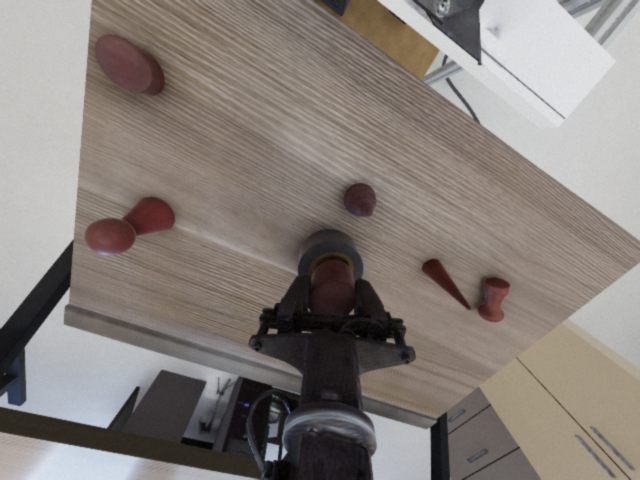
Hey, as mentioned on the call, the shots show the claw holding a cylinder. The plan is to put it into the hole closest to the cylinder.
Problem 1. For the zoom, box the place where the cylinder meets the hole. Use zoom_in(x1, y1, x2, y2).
zoom_in(260, 220, 380, 340)
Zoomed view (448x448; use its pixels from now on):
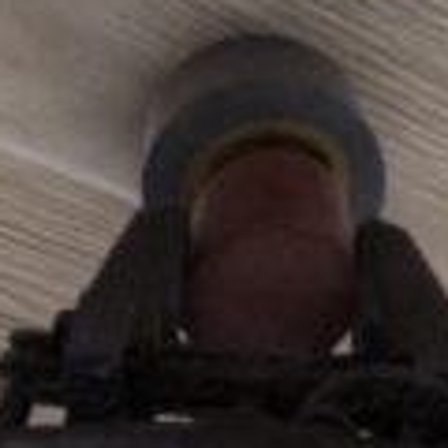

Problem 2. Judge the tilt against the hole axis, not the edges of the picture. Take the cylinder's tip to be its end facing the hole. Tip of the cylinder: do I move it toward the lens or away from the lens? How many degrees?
Toward the lens, 8°

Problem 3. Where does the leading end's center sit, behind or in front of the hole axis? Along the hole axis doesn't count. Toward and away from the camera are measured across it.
In front

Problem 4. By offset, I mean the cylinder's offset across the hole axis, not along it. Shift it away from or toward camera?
Away

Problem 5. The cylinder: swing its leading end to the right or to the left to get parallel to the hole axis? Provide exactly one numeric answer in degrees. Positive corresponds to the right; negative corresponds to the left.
-4

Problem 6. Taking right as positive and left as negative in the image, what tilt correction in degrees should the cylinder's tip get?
-4°
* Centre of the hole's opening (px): [263, 192]
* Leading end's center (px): [269, 215]
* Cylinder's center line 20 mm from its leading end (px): [269, 255]
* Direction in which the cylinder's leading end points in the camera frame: [0.05, -0.31, 0.95]
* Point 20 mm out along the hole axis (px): [269, 234]
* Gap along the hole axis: 18 mm
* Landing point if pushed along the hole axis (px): [264, 178]
